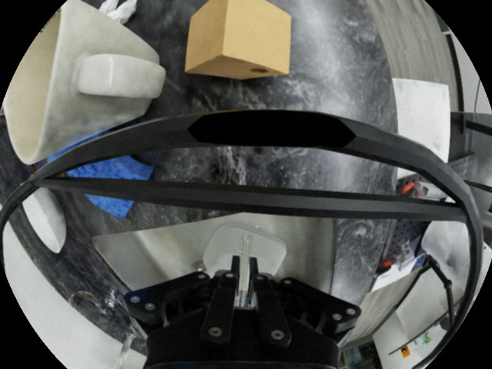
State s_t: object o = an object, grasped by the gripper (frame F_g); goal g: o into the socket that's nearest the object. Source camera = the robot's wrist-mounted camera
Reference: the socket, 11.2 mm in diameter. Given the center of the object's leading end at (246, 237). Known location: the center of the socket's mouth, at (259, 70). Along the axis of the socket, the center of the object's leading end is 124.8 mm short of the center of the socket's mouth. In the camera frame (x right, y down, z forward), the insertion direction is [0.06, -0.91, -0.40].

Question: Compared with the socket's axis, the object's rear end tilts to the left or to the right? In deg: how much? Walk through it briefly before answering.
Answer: Leading end at (246, 237)
50 mm back along its center line: (242, 281)
If it were straight, that would be at (243, 273)
The difference has a component of 0.4 px to the left
At about 1.01 px/mm, that's 0.4 / 1.01 = 0.4 mm
Its rear end leans asin(0.4 / 50) = 0° that way
Final answer: 0 degrees
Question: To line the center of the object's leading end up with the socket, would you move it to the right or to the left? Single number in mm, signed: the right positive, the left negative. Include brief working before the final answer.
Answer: Leading end at (246, 237), socket at (259, 70)
Gap along the axis ≈ 124.8 mm
Pushed straight in, it lands at (259, 72)
Its miss has a component of 0.8 px to the right
Scale that way ≈ 1.65 px/mm
Offset = 0.8 / 1.65 = 0.5 mm
Final answer: -0.5
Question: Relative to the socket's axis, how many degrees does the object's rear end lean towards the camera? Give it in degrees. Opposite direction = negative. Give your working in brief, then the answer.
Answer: Leading end at (246, 237)
50 mm back along its center line: (242, 281)
If it were straight, that would be at (243, 273)
The difference has a component of 8.8 px nearer to the camera
At about 0.78 px/mm, that's 8.8 / 0.78 = 11.3 mm
Its rear end leans asin(11.3 / 50) = 13° that way, so its leading end points further from the camera
Final answer: 13
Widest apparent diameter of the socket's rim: 19 px
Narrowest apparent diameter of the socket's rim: 4 px
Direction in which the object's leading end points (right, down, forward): [0.08, -0.98, -0.18]
